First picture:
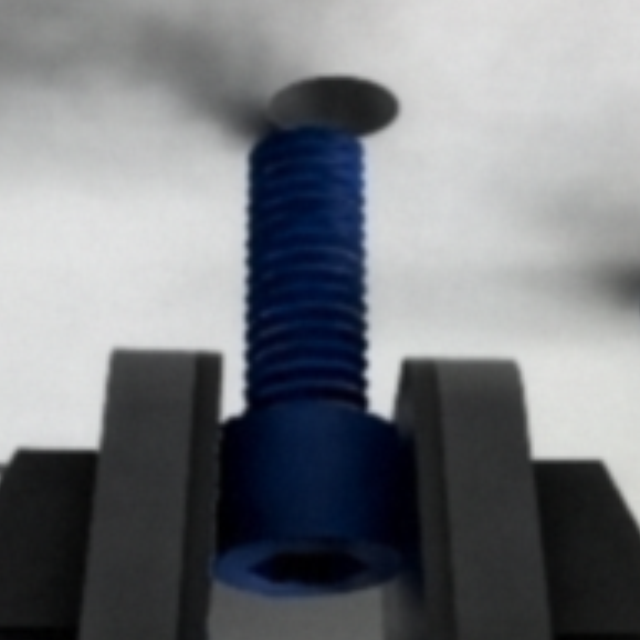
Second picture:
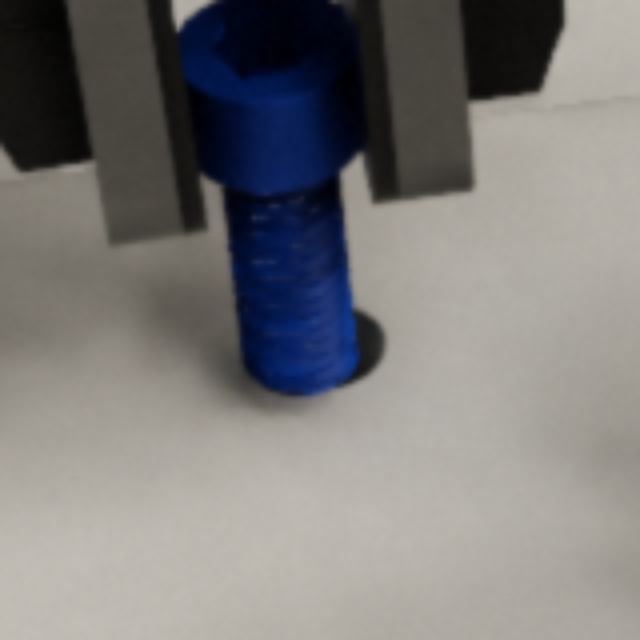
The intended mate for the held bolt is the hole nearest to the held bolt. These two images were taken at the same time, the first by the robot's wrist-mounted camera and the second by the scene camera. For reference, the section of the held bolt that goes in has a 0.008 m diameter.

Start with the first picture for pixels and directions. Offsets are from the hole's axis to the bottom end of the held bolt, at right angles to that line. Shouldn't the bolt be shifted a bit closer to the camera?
Yes
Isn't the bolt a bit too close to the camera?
No
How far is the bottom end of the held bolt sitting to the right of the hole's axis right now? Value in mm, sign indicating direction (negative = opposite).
-1.9
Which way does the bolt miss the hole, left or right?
left
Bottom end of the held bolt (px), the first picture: (306, 152)
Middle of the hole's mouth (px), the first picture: (333, 110)
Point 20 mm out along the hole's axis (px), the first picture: (337, 394)
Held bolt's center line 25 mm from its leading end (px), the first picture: (306, 515)
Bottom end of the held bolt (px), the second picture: (300, 360)
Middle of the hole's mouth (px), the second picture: (321, 345)
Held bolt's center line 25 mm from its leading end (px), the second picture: (269, 80)
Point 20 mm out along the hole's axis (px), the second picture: (298, 126)
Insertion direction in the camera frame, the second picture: [0.11, 0.70, 0.71]
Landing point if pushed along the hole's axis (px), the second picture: (302, 377)
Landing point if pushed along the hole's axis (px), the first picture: (306, 131)
